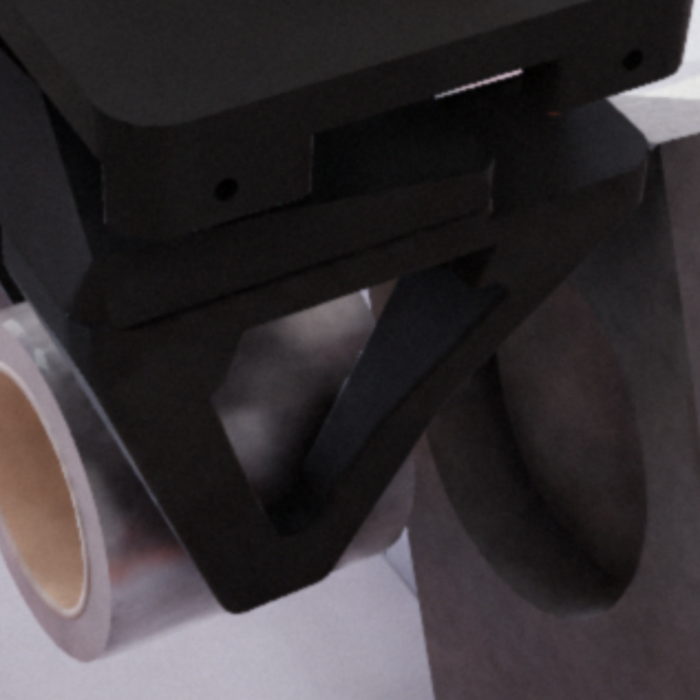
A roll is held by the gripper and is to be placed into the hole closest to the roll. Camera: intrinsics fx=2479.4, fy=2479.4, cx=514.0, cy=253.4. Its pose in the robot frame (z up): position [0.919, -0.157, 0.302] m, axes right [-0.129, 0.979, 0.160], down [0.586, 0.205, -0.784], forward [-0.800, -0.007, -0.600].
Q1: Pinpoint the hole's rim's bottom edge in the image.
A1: [583, 621]
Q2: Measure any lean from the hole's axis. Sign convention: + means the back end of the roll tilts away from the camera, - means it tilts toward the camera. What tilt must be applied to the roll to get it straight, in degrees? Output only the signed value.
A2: -2.3
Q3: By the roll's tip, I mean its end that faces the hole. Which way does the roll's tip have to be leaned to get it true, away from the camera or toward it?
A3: Away
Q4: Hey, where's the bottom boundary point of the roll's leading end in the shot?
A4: [383, 552]
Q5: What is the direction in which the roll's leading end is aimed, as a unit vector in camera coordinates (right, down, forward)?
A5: [0.83, -0.27, 0.48]
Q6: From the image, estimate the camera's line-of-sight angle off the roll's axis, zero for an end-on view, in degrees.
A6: 66.1°
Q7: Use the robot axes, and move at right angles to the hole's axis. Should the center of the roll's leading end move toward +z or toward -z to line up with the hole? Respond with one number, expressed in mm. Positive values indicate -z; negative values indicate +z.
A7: -12.2
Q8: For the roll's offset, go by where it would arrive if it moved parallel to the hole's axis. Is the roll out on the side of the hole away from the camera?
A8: Yes
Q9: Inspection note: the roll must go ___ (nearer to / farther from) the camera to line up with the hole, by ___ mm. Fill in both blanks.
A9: Nearer to, 27.1 mm
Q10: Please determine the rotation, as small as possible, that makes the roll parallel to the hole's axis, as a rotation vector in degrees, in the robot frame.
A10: [-2, -2, 0]
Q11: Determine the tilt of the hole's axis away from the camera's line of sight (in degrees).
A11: 59.7°
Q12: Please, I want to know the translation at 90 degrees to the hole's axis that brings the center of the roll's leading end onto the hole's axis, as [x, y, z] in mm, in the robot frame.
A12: [20.4, 17.6, 12.2]
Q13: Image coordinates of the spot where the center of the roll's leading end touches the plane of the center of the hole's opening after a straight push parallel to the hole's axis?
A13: [400, 367]
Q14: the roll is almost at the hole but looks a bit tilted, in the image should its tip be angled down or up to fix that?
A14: its tip should be angled down.
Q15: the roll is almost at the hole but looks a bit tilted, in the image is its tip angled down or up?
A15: its tip is angled up.
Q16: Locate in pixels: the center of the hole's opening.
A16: [523, 423]
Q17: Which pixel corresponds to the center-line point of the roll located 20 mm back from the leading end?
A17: [193, 435]
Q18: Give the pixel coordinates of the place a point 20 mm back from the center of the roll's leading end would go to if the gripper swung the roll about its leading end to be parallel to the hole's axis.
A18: [194, 429]
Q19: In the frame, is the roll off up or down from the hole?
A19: up
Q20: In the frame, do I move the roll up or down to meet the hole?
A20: down
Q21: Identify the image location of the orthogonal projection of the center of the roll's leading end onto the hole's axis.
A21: [447, 448]
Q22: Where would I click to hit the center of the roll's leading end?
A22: [327, 389]
